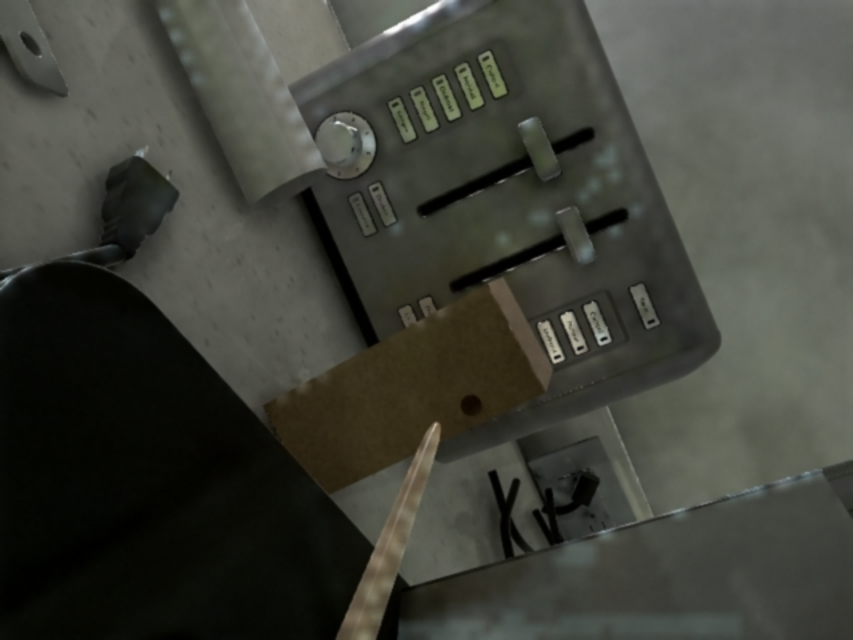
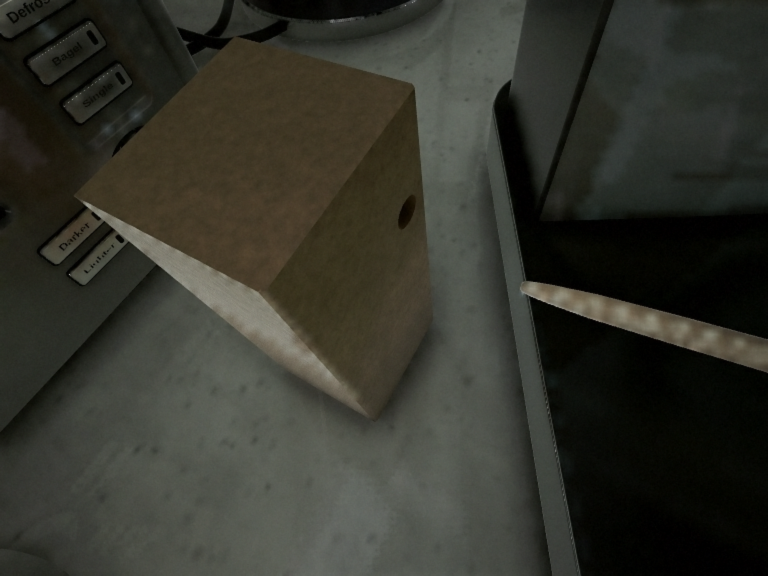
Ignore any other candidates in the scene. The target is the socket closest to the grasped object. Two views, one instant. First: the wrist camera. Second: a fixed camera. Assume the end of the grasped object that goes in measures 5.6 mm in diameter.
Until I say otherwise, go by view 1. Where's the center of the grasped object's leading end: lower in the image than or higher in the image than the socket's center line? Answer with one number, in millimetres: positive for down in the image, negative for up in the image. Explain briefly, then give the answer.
Leading end at [436, 424], socket at [471, 405]
Gap along the axis ≈ 30.0 mm
Pushed straight in, it lands at [454, 403]
Its miss has a component of 1.3 px up in the image
Scale that way ≈ 2.48 px/mm
Offset = 1.3 / 2.48 = 0.5 mm
Answer: -0.5
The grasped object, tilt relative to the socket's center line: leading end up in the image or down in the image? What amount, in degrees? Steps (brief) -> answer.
Leading end at [436, 424]
50 mm back along its center line: [414, 482]
If it were straight, that would be at [393, 477]
The difference has a component of 3.8 px down in the image
At about 3.52 px/mm, that's 3.8 / 3.52 = 1.1 mm
Its tail end leans asin(1.1 / 50) = 1° that way, so its leading end points up in the image
Answer: Up, 1 deg
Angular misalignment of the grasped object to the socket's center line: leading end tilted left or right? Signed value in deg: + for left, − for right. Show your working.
Leading end at [436, 424]
50 mm back along its center line: [414, 482]
If it were straight, that would be at [393, 477]
The difference has a component of 21.1 px right
At about 3.54 px/mm, that's 21.1 / 3.54 = 6.0 mm
Its tail end leans asin(6.0 / 50) = 7° that way, so its leading end points left
Answer: 7
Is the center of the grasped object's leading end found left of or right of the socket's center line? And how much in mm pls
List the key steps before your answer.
Leading end at [436, 424], socket at [471, 405]
Gap along the axis ≈ 30.0 mm
Pushed straight in, it lands at [454, 403]
Its miss has a component of 16.6 px left
Scale that way ≈ 2.5 px/mm
Offset = 16.6 / 2.5 = 6.6 mm
Answer: Left, 6.6 mm
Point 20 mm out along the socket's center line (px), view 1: [461, 419]
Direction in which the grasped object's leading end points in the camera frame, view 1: [0.13, -0.15, 0.98]
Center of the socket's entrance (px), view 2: [407, 212]
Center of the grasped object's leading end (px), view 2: [521, 285]
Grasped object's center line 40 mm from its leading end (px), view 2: [739, 348]
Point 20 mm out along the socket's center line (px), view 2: [487, 242]
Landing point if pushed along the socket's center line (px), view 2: [401, 237]
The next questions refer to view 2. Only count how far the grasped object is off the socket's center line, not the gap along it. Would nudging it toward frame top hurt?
No
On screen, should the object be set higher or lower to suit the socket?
higher
